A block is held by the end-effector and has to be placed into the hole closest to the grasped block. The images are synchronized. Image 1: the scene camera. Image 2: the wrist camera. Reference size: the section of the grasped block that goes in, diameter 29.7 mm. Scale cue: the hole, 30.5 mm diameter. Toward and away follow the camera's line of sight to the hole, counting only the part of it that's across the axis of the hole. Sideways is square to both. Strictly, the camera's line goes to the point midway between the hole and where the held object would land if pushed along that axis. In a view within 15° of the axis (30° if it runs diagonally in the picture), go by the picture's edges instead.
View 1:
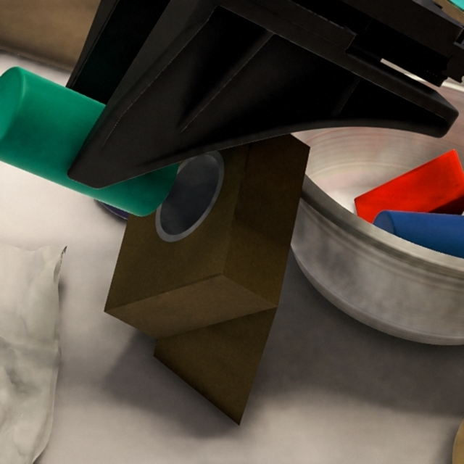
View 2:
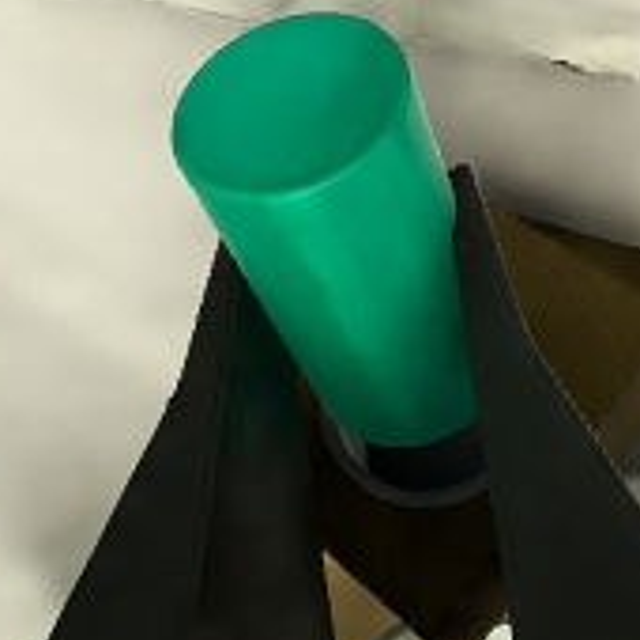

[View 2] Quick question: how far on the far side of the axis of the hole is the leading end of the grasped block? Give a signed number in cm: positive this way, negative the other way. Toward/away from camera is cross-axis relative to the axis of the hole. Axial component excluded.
0.02
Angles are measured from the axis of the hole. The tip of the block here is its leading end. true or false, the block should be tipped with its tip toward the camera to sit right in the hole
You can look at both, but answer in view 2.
false
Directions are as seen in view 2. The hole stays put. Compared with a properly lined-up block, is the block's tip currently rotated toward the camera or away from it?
The tip is rotated 7° toward the camera.
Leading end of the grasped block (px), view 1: x=155, y=175
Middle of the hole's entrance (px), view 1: x=189, y=194
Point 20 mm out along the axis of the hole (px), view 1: x=144, y=167
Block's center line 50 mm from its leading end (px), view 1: x=26, y=121
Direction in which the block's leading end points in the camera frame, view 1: [0.79, 0.32, 0.52]
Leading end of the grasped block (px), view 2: x=408, y=360
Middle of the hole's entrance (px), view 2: x=425, y=398
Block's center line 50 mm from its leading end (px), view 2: x=309, y=152
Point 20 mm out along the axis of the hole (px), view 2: x=398, y=347
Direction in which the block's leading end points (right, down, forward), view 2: [0.34, 0.62, 0.70]
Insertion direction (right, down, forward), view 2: [0.32, 0.53, 0.78]
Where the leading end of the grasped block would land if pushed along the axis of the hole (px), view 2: x=427, y=396
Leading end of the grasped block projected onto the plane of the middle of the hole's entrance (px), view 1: x=188, y=194
